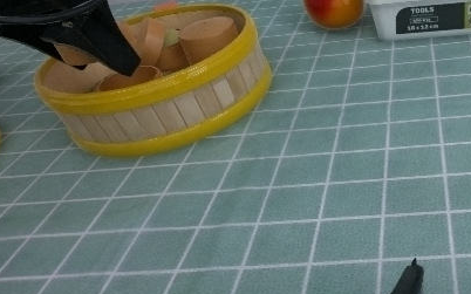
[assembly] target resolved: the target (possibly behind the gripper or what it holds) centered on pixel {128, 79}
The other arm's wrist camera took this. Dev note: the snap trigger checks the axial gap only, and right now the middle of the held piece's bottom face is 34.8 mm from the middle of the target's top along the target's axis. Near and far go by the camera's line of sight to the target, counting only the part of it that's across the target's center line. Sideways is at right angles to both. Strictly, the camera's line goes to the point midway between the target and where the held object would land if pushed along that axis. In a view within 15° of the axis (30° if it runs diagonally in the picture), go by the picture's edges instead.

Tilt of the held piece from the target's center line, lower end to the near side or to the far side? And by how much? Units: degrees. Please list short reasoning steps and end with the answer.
If it were straight, the held piece would be seen about 73° from end-on
It's seen about 74° from end-on
Its top leans 74 - 73 = 1° to the far side, so its lower end points to the near side
=> near side, 1 degree
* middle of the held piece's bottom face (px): (101, 50)
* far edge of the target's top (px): (122, 70)
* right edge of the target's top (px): (157, 68)
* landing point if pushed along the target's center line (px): (121, 83)
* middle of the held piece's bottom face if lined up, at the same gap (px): (108, 47)
